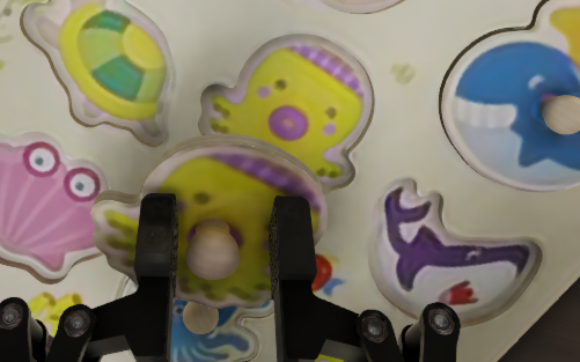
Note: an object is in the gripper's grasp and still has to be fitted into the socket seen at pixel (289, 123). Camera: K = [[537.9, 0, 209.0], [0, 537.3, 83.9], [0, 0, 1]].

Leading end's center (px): [211, 228]
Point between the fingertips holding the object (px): [223, 219]
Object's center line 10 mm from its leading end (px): [211, 259]
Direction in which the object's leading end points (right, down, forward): [0.01, -0.52, 0.85]
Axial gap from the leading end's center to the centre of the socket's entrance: 50.3 mm
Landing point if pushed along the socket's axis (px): [213, 158]
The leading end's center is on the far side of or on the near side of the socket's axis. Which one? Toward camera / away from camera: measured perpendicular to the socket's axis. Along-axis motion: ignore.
Far side
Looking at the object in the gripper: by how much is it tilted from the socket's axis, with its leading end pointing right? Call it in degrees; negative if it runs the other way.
3
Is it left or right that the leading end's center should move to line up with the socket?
Right
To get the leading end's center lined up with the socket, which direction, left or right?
Right
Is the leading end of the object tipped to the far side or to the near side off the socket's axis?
Near side
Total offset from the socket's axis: 28.8 mm
